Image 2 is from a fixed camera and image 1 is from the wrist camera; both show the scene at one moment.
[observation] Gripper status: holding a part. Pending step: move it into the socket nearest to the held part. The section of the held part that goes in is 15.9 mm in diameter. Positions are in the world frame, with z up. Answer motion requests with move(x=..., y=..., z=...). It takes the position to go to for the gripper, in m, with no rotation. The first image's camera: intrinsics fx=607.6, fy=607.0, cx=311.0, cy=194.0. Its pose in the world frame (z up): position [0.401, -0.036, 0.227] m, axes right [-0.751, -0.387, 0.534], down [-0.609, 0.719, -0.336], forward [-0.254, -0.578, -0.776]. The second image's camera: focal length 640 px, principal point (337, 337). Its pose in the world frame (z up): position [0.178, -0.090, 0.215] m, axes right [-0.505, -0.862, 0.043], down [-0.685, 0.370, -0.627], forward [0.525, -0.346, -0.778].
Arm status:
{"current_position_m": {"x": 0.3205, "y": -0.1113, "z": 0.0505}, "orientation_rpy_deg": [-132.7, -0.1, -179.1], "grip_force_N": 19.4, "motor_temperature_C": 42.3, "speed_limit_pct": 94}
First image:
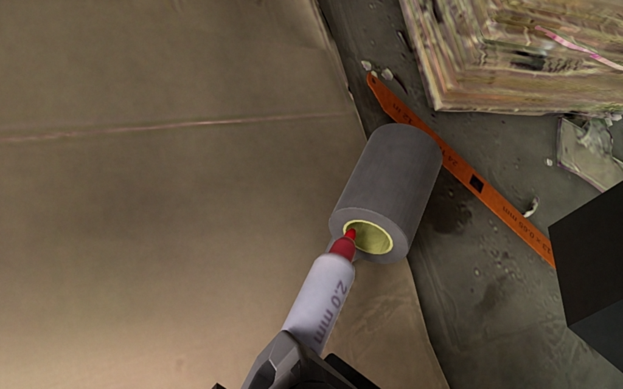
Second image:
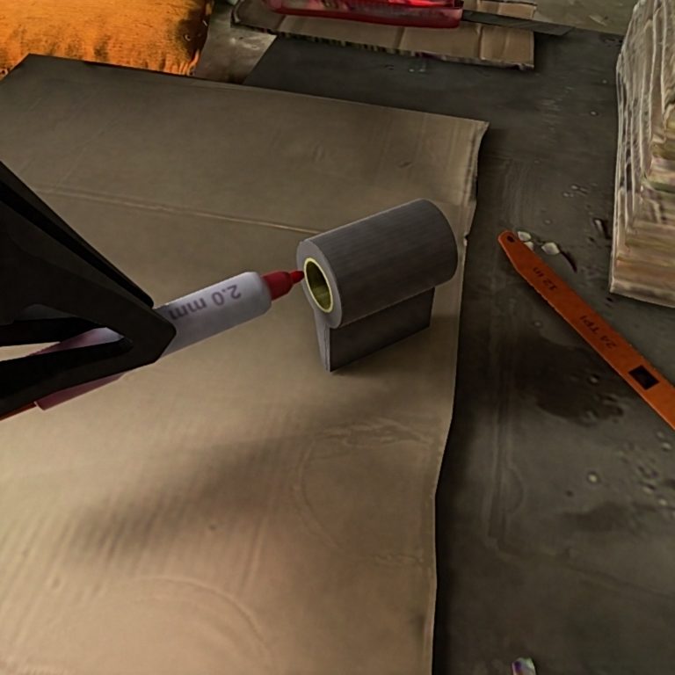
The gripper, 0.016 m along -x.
move(x=0.3045, y=-0.1113, z=0.0505)
